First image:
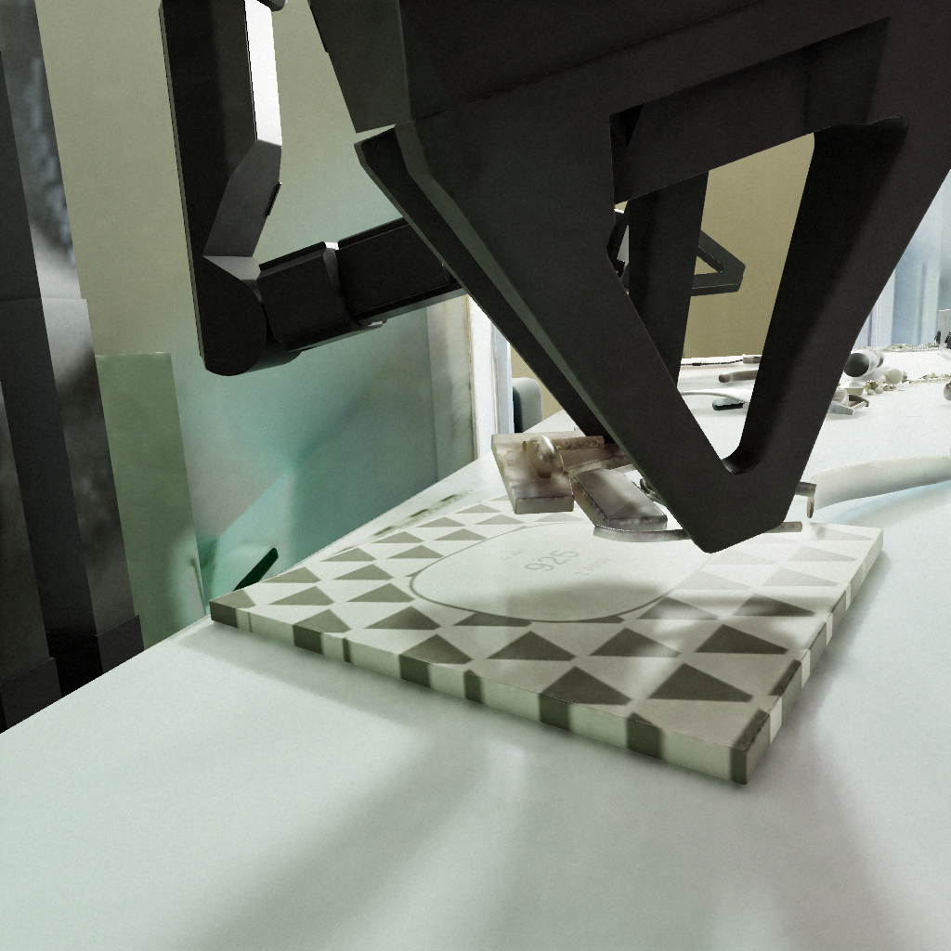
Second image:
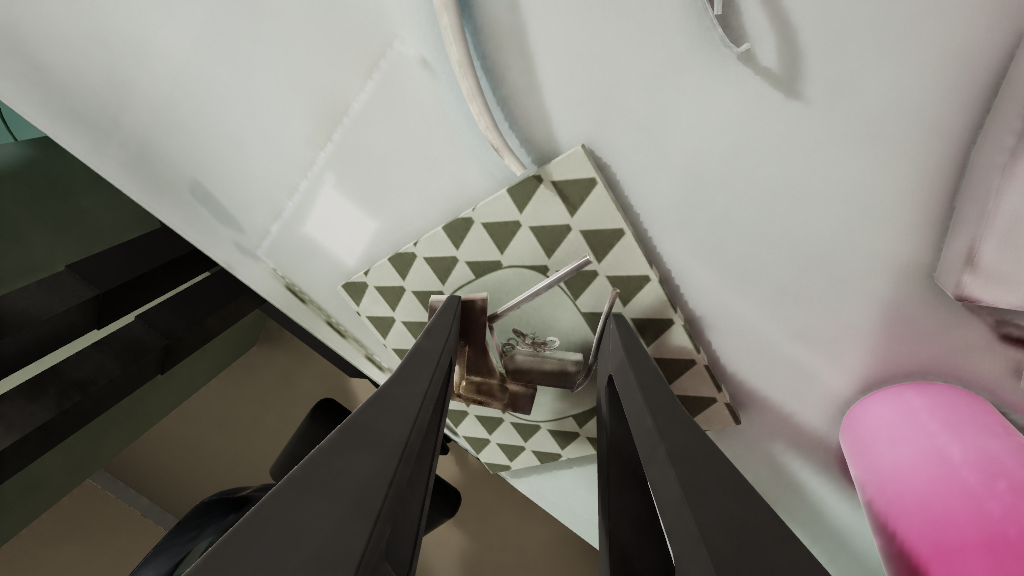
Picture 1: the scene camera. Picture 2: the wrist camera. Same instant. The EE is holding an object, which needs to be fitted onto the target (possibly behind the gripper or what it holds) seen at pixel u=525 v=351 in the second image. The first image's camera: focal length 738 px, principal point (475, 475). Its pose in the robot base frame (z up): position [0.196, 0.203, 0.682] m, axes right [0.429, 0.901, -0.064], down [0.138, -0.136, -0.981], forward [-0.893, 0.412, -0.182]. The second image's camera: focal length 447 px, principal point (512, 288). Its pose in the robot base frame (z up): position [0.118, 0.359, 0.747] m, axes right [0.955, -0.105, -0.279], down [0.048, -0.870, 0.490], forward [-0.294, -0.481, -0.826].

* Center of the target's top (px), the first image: (566, 562)
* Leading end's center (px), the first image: (624, 486)
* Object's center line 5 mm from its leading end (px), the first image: (627, 462)
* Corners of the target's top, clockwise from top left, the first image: (197, 600), (501, 492), (894, 528), (746, 754)
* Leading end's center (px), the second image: (513, 342)
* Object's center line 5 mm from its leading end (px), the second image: (512, 354)
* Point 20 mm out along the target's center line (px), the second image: (506, 395)
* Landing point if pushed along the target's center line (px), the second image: (525, 317)
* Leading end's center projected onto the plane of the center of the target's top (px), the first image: (626, 551)
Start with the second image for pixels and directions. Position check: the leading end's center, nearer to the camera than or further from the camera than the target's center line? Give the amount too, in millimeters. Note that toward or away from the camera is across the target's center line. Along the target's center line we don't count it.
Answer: Nearer, 12 mm
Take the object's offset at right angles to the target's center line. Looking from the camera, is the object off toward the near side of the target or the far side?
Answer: Near side
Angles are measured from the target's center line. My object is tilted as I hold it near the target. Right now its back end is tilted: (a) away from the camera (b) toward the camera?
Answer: b
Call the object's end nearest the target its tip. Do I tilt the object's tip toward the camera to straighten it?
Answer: Yes.
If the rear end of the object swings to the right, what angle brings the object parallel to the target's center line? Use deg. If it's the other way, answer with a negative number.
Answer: -13
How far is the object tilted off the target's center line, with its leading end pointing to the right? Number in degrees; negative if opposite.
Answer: -13
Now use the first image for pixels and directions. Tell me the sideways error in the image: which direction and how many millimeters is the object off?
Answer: Right, 12 mm
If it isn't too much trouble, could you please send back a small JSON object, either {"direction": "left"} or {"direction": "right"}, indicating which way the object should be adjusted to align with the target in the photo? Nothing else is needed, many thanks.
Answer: {"direction": "left"}
